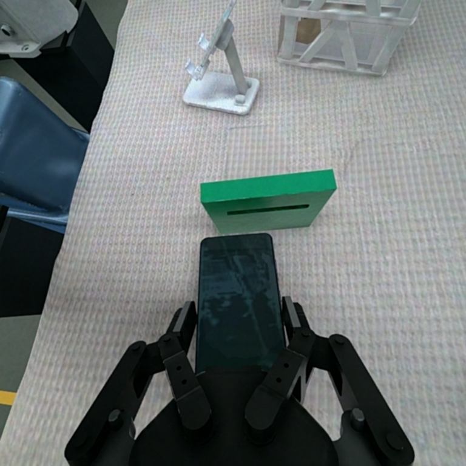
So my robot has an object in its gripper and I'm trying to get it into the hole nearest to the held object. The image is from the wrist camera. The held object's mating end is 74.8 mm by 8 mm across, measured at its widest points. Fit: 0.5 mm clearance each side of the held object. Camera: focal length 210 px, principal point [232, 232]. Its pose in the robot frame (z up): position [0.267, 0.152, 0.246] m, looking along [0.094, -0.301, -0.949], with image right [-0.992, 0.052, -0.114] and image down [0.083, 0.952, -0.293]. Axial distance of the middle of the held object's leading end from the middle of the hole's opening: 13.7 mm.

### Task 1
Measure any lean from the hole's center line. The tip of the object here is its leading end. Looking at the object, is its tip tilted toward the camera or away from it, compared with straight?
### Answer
away
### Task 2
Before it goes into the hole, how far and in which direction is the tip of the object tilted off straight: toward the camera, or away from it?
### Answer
10° away from the camera
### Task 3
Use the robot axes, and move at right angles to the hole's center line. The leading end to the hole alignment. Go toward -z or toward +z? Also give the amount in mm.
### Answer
Hard to tell from this view: somewhere between 24.0 mm +z and 35.0 mm +z. A closer look or another angle would help.
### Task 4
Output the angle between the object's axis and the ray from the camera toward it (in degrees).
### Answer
63
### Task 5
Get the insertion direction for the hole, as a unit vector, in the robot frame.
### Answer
[0.00, -1.00, 0.00]
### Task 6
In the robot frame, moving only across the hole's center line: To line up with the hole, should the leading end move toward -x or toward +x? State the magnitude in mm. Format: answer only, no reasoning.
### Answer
32.7 mm -x
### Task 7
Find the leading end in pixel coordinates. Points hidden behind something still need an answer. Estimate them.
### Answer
[235, 235]
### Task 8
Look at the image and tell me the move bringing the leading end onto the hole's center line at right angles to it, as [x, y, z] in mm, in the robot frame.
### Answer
[-32.7, 0.0, 28.3]
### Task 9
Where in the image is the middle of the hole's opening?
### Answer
[267, 209]
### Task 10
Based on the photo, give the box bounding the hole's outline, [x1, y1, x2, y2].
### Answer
[225, 203, 310, 215]
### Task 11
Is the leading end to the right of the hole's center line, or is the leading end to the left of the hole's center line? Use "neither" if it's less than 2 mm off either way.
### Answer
Left
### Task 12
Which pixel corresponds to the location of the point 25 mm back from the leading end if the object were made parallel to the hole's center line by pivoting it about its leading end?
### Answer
[237, 259]
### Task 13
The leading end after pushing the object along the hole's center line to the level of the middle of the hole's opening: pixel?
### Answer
[235, 223]
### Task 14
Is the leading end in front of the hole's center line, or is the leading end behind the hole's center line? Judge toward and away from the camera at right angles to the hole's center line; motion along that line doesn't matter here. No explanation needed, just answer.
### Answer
Behind
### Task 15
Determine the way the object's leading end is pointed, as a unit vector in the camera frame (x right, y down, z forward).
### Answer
[-0.03, -0.89, 0.46]
